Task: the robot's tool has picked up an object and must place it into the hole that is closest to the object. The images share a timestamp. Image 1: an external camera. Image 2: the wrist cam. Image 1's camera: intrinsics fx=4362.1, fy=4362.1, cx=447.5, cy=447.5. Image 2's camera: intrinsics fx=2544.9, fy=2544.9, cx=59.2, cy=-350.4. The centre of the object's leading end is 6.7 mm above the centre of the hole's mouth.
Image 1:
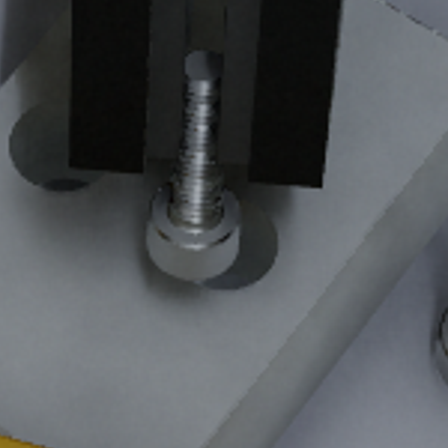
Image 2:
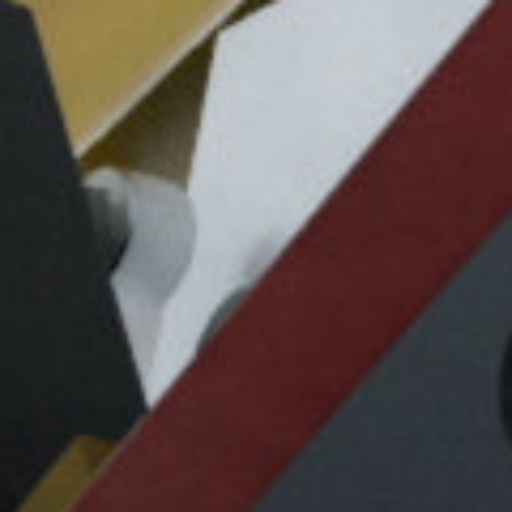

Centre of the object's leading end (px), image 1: (192, 247)
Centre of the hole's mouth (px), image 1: (224, 243)
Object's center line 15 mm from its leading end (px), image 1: (198, 145)
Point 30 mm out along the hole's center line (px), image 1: (230, 78)
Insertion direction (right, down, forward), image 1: [-0.06, 0.44, 0.89]
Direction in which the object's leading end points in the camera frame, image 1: [-0.09, 0.58, 0.81]
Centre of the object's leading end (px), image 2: (161, 247)
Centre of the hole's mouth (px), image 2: (230, 358)
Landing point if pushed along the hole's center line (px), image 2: (244, 283)
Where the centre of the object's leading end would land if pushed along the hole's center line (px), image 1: (191, 282)
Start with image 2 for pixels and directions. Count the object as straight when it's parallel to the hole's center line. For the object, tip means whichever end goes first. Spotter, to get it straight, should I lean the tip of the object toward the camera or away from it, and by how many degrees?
Toward the camera, 7°
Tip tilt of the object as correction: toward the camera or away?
As correction, the tip should be tilted 7° toward the camera.
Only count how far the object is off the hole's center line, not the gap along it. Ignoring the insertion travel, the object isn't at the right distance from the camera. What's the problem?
It's too far from the camera.
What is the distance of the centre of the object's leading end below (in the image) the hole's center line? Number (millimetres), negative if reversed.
-4.9
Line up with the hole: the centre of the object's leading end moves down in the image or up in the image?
Down
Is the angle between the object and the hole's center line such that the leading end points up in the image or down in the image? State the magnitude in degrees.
Up, 6 degrees
